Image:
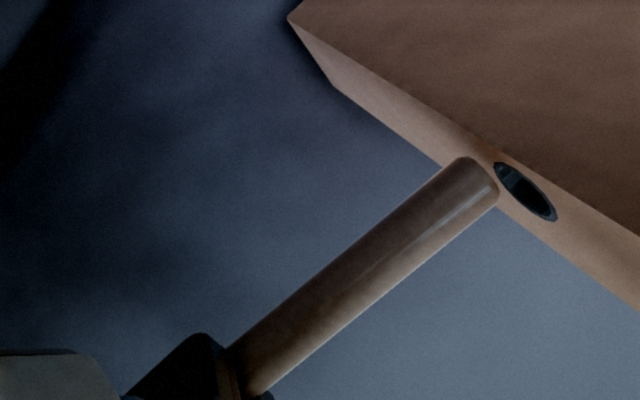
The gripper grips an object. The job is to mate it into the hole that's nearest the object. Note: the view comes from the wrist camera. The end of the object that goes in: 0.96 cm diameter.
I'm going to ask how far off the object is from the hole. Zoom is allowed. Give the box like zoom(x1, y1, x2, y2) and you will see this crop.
zoom(280, 70, 600, 390)
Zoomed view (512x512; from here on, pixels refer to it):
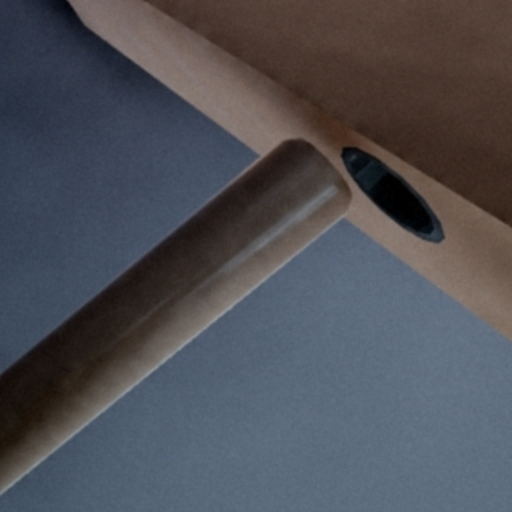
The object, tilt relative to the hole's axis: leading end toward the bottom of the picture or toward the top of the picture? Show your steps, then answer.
Leading end at [323, 168]
30 mm back along its center line: [89, 359]
If it were straight, that would be at [97, 372]
The difference has a component of 15.0 px toward the top of the picture
At about 10.14 px/mm, that's 15.0 / 10.14 = 1.5 mm
Its tail end leans asin(1.5 / 30) = 3° that way, so its leading end points toward the bottom of the picture
So: down
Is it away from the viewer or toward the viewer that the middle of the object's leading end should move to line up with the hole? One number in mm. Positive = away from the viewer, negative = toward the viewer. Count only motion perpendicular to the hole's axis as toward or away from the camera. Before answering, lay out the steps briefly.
Leading end at [323, 168], hole at [390, 194]
Gap along the axis ≈ 3.2 mm
Pushed straight in, it lands at [348, 146]
Its miss has a component of 6.2 px toward the viewer
Scale that way ≈ 3.04 px/mm
Offset = 6.2 / 3.04 = 2.0 mm
So: 2.0
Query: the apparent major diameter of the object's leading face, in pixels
98 px
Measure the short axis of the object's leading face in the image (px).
21 px
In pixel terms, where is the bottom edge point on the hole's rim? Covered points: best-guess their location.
[431, 234]
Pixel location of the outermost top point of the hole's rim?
[350, 156]
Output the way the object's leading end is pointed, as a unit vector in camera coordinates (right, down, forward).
[0.76, -0.64, -0.07]
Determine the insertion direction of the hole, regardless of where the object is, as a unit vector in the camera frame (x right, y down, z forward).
[0.74, -0.67, -0.02]
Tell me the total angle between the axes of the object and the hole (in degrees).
4°
